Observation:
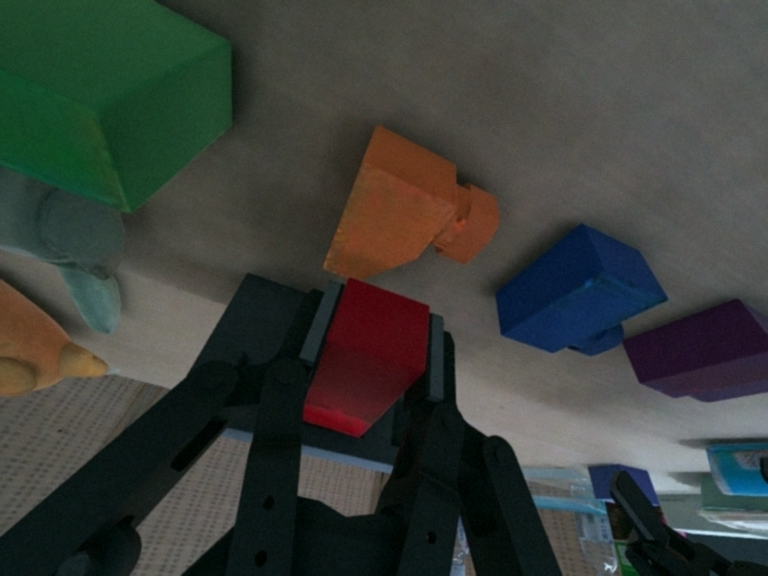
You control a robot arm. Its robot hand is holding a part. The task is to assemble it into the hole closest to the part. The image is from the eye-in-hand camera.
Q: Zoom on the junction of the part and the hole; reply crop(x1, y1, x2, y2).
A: crop(260, 270, 440, 450)
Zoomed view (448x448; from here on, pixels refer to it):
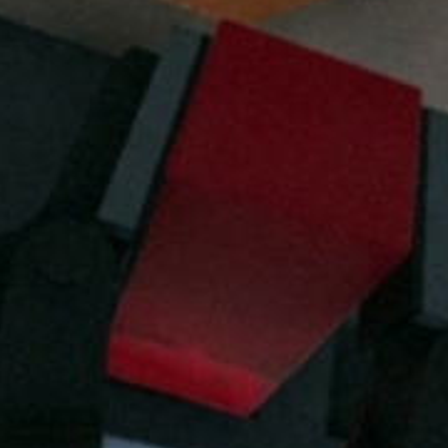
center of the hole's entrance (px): (197, 329)
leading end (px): (191, 330)
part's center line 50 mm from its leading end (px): (241, 244)
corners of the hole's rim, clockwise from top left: (142, 245), (279, 286), (257, 419), (101, 380)
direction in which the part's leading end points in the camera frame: [-0.31, 0.63, 0.71]
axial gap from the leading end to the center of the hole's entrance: 2.5 mm
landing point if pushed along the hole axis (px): (189, 333)

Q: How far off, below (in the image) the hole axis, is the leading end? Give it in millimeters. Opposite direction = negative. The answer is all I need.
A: +1.0

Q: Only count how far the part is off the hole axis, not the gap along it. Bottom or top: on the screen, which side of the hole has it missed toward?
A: bottom

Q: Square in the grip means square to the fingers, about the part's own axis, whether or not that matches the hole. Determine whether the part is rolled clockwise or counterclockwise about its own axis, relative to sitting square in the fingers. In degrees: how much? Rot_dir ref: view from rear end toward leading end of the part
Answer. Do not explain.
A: clockwise, 2 deg

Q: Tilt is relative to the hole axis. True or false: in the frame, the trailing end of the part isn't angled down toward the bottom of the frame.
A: True

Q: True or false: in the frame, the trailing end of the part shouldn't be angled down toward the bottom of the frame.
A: False

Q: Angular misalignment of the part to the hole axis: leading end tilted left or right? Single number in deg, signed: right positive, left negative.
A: +4

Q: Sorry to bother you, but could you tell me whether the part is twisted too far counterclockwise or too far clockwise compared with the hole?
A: Clockwise

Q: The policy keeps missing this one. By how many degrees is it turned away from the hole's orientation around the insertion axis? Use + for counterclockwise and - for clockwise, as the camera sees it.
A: -3°
